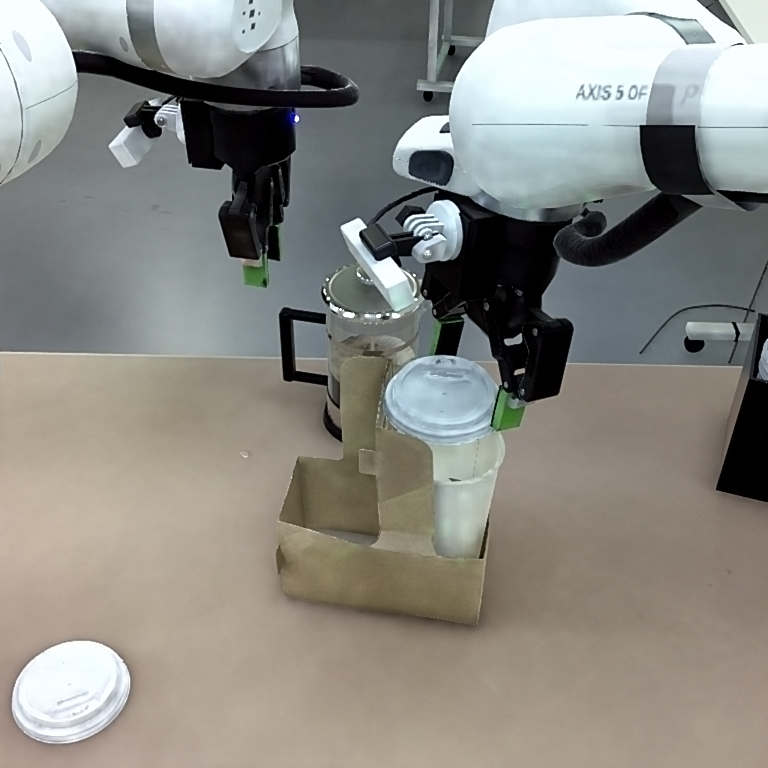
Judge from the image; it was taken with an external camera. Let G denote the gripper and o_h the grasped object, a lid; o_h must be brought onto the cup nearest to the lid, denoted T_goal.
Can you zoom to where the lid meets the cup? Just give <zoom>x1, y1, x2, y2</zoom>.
<zoom>330, 310, 560, 540</zoom>
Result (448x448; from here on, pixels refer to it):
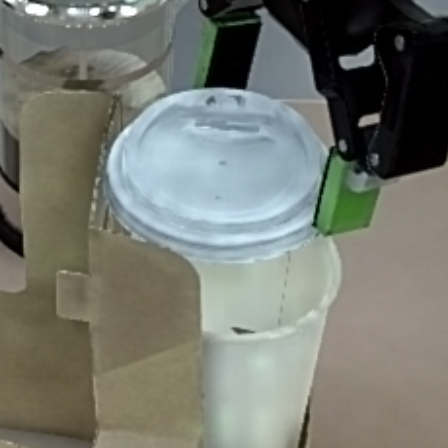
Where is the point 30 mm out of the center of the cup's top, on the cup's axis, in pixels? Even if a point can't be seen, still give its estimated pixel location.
(235, 205)
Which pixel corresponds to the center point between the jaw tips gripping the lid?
(271, 181)
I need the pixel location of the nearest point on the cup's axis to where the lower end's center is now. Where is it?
(237, 177)
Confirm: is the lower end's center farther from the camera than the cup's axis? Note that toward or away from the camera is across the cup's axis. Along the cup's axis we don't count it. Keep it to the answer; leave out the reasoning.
no
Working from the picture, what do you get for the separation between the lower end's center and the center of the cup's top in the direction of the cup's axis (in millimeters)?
44
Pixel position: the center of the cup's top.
(231, 260)
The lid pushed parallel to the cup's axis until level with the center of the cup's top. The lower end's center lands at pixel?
(215, 266)
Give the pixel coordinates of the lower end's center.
(220, 183)
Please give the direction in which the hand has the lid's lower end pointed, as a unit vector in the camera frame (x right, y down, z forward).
[-0.02, 0.77, 0.64]
